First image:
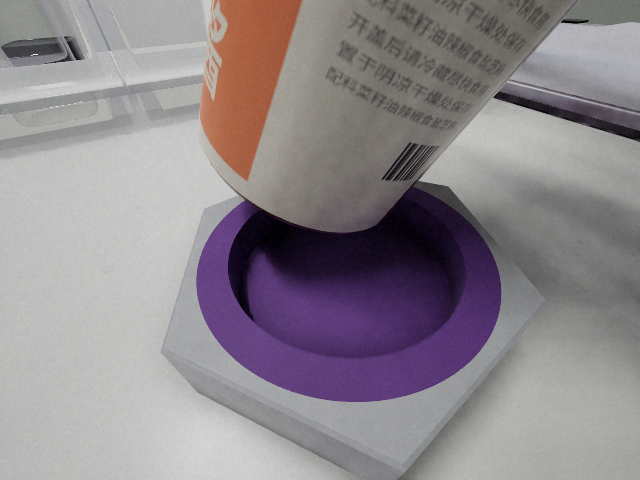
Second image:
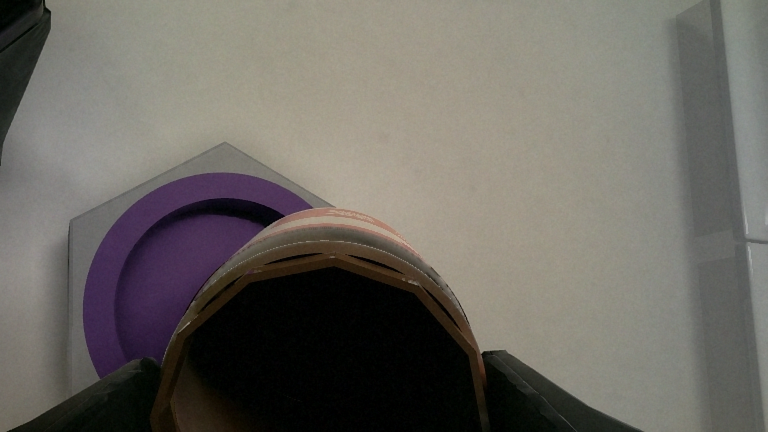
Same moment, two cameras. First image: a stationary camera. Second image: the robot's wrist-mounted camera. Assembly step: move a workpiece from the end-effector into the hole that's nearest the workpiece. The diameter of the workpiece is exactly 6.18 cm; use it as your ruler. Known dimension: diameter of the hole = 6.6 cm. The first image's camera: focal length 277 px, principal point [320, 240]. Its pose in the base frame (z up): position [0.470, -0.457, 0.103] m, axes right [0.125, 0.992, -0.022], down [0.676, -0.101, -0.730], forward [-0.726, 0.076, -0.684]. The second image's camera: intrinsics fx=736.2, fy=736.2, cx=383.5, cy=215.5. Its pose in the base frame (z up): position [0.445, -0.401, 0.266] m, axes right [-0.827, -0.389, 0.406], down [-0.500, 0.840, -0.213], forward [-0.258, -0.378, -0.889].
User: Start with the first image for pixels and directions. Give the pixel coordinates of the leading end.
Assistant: [302, 162]
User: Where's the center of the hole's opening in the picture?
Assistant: [343, 245]
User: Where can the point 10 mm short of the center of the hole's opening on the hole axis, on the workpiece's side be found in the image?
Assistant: [345, 218]
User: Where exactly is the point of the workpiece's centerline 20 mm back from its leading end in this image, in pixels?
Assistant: [330, 103]
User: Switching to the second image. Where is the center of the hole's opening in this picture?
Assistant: [231, 305]
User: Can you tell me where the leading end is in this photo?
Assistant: [329, 311]
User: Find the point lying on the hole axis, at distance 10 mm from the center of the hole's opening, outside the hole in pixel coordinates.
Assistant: [239, 301]
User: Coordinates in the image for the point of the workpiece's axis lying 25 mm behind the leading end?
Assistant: [328, 330]
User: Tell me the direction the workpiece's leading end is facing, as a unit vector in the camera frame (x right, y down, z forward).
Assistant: [-0.06, -0.07, 1.00]
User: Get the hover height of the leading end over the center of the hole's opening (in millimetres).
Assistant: 15 mm
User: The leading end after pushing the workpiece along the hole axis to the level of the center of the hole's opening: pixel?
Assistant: [313, 316]
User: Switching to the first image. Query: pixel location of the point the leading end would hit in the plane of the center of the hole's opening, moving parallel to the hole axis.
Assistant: [305, 200]
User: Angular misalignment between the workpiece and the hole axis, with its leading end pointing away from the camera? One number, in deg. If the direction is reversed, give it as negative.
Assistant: 8
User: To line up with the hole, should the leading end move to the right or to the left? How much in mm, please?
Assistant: Right, 12 mm
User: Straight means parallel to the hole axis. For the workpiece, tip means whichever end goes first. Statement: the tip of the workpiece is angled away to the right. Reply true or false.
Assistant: false
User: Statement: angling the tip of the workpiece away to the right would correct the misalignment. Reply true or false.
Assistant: true
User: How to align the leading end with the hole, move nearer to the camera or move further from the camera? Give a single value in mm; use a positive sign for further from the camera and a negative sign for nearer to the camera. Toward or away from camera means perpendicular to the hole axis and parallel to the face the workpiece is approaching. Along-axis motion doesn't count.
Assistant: -23
